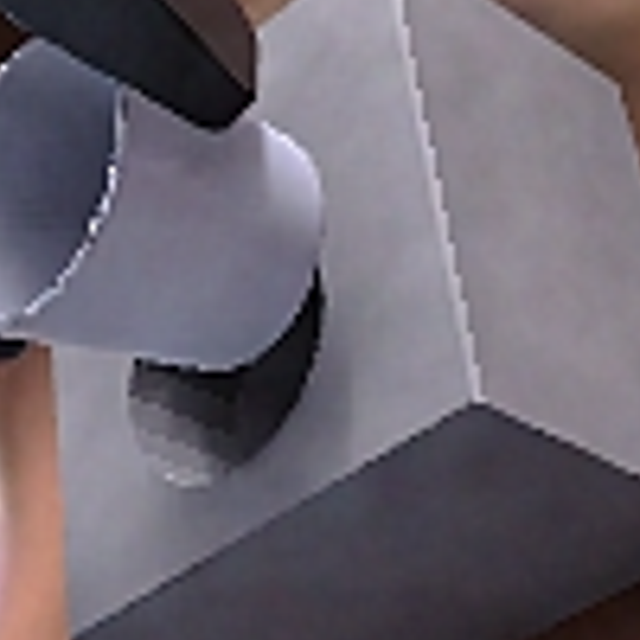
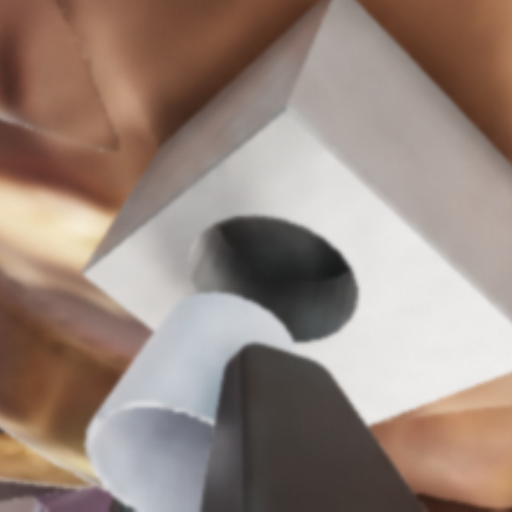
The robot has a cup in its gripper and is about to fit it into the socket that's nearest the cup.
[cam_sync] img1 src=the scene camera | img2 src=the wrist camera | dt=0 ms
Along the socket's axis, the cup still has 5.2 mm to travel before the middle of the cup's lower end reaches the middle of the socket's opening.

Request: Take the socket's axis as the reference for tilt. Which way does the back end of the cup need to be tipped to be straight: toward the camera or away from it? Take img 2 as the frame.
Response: The back end needs to be tipped away from the camera.
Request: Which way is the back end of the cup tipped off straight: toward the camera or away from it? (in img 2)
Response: The back end is tipped toward the camera.
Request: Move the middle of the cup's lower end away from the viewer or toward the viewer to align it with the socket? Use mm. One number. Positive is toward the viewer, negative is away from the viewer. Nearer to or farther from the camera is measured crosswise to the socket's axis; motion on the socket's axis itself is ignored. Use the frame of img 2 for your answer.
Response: +8.1
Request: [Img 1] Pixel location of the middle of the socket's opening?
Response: [222, 347]
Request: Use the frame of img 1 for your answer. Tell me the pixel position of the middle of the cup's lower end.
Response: [244, 252]
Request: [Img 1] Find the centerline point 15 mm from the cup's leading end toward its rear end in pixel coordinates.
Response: [79, 194]
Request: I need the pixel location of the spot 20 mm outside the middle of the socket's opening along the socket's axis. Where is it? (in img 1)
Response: [16, 257]
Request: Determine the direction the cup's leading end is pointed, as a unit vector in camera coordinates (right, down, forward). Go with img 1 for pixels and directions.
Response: [0.74, 0.26, 0.61]
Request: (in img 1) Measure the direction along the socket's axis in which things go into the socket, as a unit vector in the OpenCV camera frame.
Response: [0.71, 0.35, 0.62]
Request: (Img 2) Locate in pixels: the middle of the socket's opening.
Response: [271, 283]
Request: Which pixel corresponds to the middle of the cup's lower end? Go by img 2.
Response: [229, 346]
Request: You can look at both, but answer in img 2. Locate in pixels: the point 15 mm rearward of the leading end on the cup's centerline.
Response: [192, 440]
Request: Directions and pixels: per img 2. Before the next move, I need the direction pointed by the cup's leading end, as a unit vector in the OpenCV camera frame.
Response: [0.29, -0.51, 0.81]
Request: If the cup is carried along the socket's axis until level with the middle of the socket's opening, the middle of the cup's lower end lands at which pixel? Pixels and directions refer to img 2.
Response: [240, 316]
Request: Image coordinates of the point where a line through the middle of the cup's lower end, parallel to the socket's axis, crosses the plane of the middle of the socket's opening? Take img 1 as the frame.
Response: [293, 276]
